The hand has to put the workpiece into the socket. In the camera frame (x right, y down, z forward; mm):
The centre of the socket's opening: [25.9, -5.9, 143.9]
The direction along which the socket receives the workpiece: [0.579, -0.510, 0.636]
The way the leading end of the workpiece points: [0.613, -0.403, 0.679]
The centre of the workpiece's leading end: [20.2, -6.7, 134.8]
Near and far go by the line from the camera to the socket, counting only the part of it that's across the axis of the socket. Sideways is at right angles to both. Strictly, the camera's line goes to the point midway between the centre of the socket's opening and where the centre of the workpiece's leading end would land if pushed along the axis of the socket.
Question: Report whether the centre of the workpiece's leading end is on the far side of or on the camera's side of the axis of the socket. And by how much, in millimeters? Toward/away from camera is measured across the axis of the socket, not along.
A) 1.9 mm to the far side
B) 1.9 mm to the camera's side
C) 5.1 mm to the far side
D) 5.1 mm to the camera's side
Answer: D
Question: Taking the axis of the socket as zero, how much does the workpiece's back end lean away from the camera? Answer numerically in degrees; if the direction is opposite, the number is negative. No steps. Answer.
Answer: -4
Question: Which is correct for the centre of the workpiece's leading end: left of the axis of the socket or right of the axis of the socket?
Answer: left
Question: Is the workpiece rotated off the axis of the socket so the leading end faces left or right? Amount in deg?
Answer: 5° right
